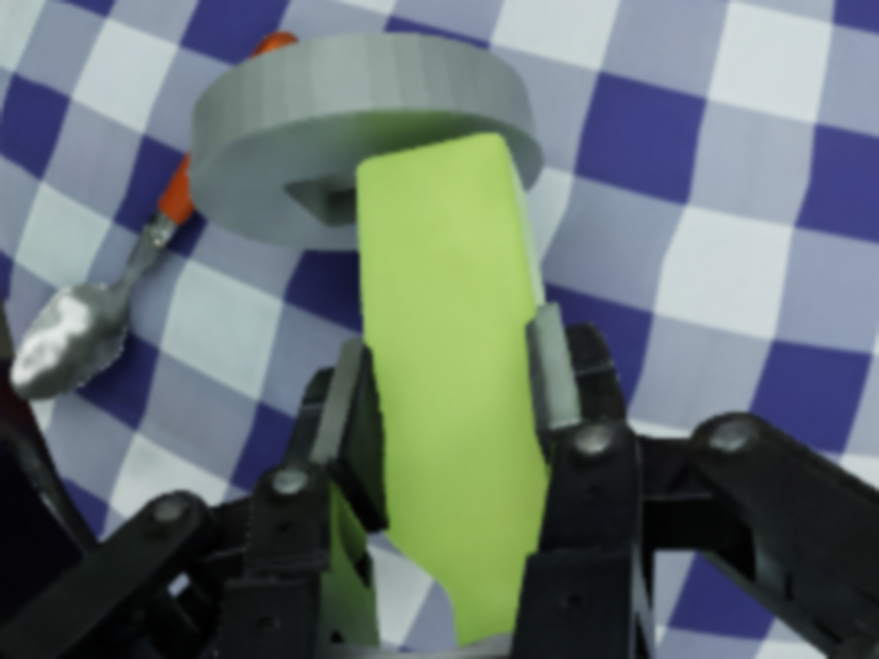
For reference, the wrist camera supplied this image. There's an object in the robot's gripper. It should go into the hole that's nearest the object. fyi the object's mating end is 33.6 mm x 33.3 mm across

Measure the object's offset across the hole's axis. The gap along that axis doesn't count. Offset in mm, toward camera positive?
17.8 mm

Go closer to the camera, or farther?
Farther.

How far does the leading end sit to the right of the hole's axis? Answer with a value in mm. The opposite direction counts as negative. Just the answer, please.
+18.8

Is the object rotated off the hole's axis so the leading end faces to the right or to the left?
right

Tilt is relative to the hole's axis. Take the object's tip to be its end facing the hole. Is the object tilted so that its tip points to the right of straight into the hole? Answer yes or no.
yes

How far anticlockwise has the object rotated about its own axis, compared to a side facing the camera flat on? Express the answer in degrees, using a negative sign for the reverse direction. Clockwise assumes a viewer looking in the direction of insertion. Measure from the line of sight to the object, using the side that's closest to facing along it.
+11

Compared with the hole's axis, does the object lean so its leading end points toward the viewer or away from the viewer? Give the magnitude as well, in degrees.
5 degrees away

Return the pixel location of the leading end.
[443, 174]

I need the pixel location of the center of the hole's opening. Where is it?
[368, 196]

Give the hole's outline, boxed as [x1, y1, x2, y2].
[277, 156, 449, 228]

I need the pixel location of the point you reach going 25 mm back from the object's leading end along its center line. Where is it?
[455, 273]

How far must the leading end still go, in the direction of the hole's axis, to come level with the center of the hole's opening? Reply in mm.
4.1 mm

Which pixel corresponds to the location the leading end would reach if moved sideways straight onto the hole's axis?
[370, 211]

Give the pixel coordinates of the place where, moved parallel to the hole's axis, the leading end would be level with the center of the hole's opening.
[441, 158]
